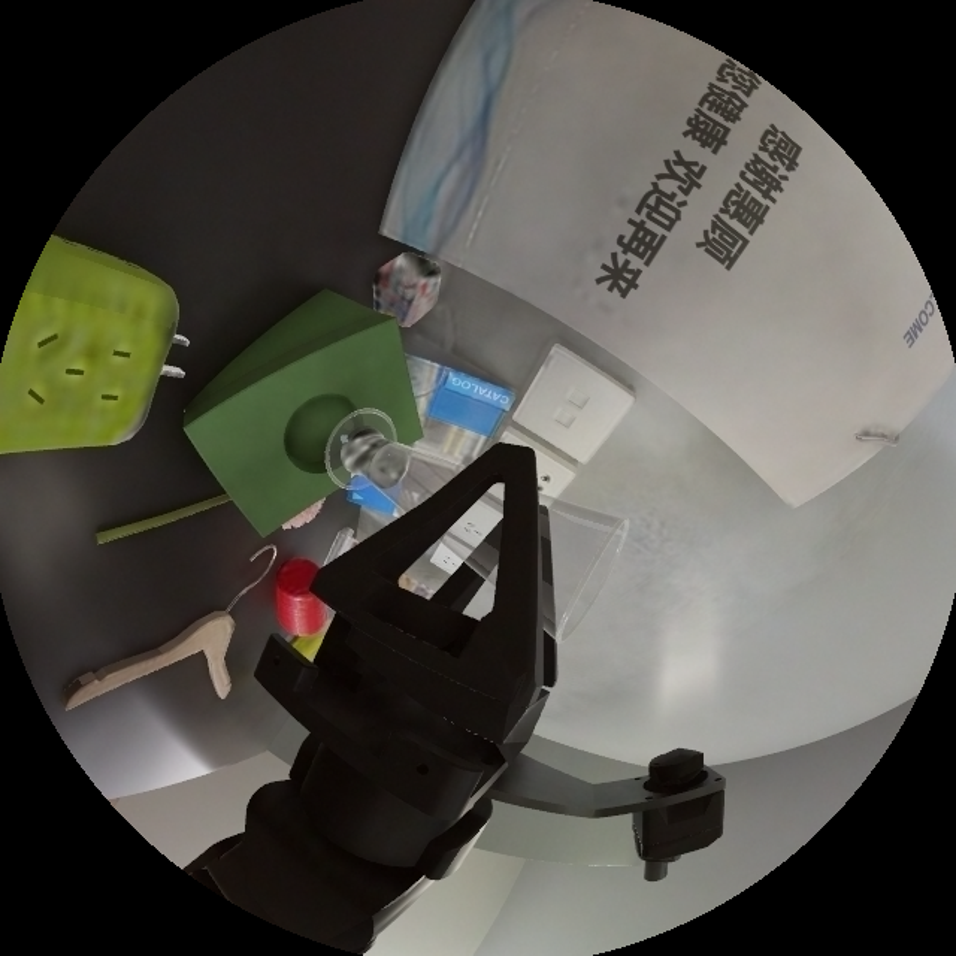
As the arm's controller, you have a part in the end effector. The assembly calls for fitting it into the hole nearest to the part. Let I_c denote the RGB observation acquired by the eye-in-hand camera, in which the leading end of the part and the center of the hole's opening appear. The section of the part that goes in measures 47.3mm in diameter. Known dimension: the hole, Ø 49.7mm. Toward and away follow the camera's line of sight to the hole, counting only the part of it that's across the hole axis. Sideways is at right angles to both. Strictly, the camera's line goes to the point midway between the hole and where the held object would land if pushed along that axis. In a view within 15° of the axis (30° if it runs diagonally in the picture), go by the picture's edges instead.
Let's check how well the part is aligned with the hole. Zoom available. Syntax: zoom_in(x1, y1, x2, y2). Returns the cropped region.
zoom_in(270, 330, 720, 780)
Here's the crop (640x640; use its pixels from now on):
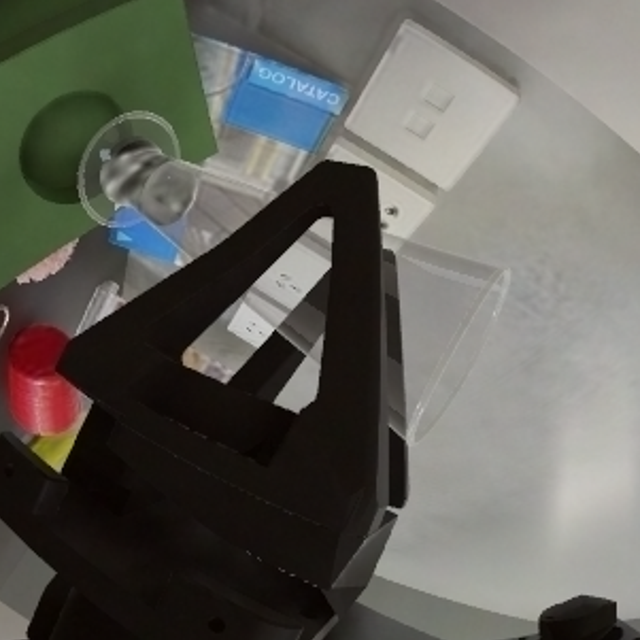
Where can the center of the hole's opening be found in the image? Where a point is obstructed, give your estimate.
(78, 149)
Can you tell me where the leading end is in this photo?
(130, 170)
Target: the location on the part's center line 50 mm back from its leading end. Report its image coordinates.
(212, 219)
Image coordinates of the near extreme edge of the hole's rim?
(41, 108)
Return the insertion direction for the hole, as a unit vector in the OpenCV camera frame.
[-0.66, -0.49, 0.57]
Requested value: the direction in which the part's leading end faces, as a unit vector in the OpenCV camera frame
[-0.75, -0.36, 0.55]
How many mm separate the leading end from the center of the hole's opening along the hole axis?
17.9 mm
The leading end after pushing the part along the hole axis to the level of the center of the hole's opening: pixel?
(113, 151)
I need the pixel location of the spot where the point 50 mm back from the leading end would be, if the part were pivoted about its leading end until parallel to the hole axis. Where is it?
(197, 239)
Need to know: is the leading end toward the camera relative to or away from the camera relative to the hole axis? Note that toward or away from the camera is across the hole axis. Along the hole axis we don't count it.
away
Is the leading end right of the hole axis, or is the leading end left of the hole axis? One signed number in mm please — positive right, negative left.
+10.4
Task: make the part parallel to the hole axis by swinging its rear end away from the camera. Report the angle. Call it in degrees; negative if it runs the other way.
+2
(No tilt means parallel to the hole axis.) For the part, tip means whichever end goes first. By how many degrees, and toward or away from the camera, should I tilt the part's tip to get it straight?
2 degrees, toward the camera.
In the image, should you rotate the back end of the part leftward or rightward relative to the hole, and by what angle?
Leftward, 9°
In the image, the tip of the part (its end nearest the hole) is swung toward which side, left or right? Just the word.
left
